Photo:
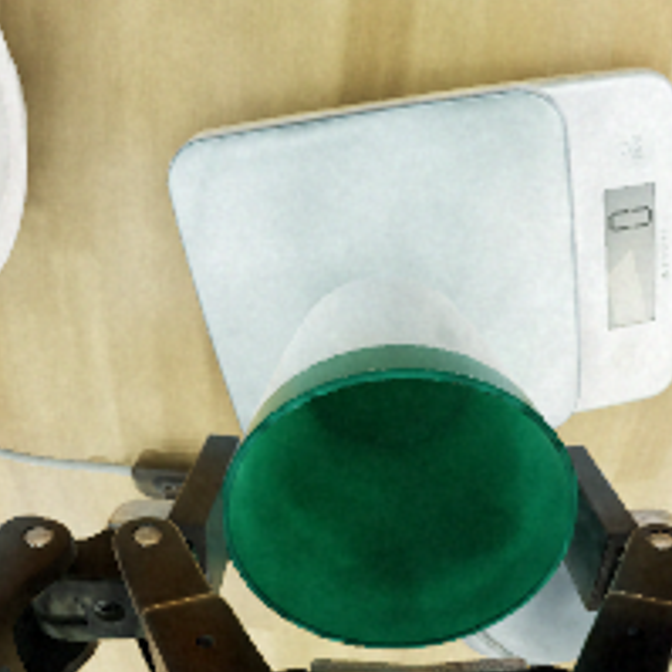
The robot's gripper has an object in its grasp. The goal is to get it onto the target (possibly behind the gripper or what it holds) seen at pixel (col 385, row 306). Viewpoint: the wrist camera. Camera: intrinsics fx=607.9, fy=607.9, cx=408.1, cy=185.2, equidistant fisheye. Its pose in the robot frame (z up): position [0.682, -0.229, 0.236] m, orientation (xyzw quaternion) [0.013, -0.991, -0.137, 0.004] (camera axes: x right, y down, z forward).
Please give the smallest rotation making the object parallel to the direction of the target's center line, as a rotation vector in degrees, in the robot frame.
[-11, 4, 0]
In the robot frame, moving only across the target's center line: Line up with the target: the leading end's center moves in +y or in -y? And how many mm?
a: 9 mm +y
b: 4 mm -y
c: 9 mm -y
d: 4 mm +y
c
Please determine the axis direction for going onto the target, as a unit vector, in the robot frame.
[0.00, 0.00, -1.00]
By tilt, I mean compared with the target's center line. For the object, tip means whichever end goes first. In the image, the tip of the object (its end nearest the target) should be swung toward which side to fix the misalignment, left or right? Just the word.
right
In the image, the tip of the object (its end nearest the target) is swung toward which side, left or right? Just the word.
left
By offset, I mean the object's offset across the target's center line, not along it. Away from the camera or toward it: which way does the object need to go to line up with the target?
toward
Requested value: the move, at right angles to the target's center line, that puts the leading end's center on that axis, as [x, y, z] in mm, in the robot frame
[0.4, -9.1, 0.0]
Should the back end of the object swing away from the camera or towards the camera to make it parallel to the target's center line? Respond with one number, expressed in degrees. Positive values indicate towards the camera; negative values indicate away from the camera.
-11
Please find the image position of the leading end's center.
(384, 362)
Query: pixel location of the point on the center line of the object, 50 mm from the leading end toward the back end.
(390, 426)
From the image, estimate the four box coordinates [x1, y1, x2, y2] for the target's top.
[156, 83, 580, 465]
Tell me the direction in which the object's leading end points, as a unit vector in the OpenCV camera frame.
[-0.07, -0.08, 0.99]
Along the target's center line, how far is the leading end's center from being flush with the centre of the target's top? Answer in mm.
Unclear from this far: roughly 13 to 38 mm. A closer look would help.
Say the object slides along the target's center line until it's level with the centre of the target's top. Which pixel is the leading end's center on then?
(386, 326)
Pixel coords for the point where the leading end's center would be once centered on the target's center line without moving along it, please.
(383, 340)
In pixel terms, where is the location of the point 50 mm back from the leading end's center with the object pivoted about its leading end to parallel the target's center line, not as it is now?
(379, 455)
